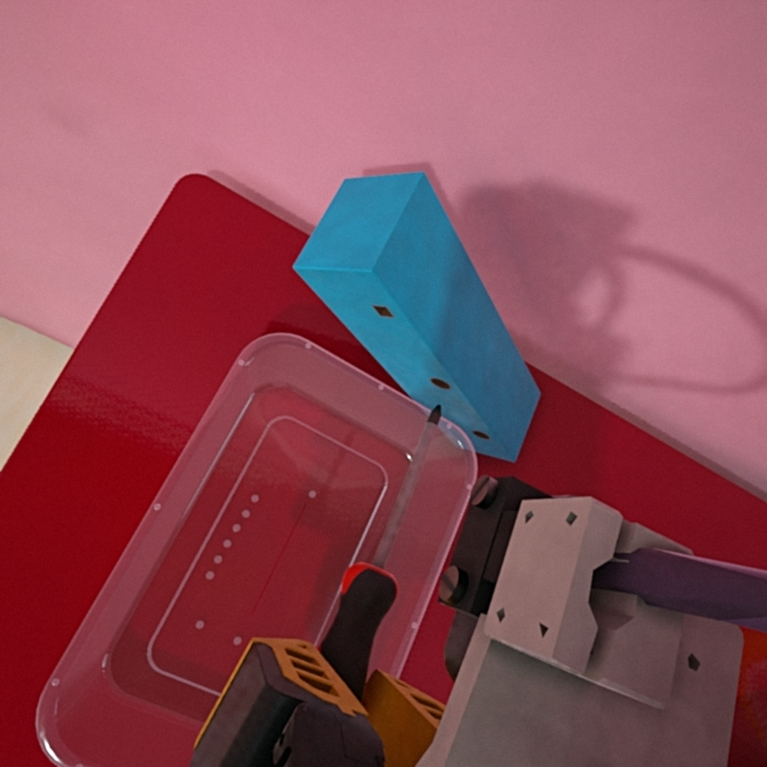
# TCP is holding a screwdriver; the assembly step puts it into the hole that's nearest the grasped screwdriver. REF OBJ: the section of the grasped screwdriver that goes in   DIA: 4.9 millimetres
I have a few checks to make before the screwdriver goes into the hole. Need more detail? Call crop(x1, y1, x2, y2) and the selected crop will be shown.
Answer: crop(370, 340, 500, 470)
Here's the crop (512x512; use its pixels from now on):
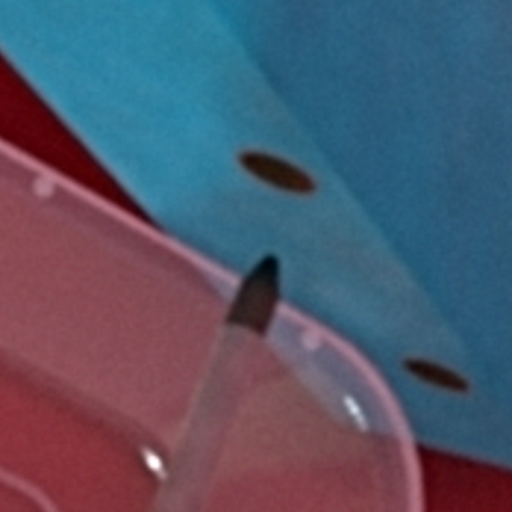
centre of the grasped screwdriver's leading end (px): [272, 256]
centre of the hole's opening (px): [276, 172]
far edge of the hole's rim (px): [271, 184]
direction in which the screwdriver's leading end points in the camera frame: [0.37, -0.85, 0.37]
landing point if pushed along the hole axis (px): [293, 208]
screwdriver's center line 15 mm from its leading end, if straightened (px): [216, 384]
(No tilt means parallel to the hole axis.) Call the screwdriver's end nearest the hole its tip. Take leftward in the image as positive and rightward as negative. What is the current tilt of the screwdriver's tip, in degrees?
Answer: 2°
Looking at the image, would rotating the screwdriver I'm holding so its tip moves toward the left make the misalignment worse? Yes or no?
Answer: Yes
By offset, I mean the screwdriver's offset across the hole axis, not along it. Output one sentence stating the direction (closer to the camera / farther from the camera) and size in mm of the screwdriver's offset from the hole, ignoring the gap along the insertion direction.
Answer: The screwdriver is 7.7 mm farther from the camera.
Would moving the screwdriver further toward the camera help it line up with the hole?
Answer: Yes
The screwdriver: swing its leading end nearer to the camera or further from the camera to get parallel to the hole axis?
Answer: nearer
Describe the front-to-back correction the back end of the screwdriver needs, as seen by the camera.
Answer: Leaning away from the camera
